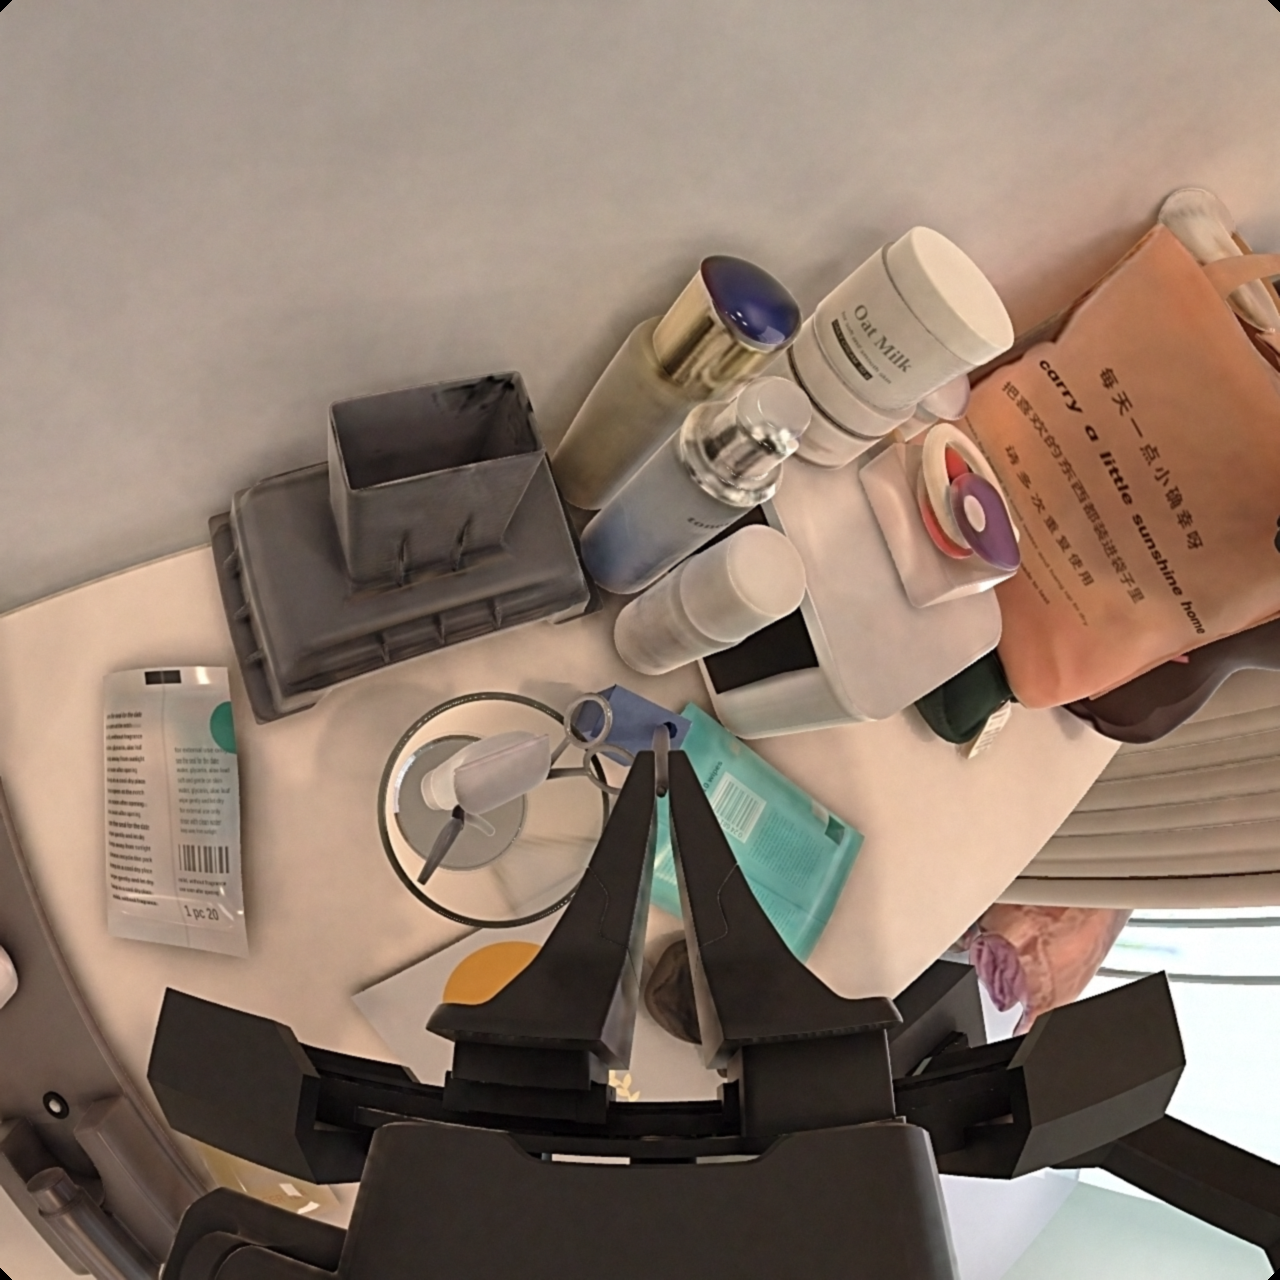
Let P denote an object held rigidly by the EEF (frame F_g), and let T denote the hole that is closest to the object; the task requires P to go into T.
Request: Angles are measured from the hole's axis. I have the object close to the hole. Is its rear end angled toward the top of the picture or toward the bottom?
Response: Bottom

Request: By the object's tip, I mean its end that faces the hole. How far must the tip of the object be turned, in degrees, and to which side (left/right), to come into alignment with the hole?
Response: 4 degrees, left

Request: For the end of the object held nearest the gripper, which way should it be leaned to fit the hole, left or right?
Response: right

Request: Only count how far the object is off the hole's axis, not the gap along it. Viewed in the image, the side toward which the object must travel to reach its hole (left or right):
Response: Right

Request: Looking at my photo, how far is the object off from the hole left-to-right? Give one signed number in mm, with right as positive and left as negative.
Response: -3 mm
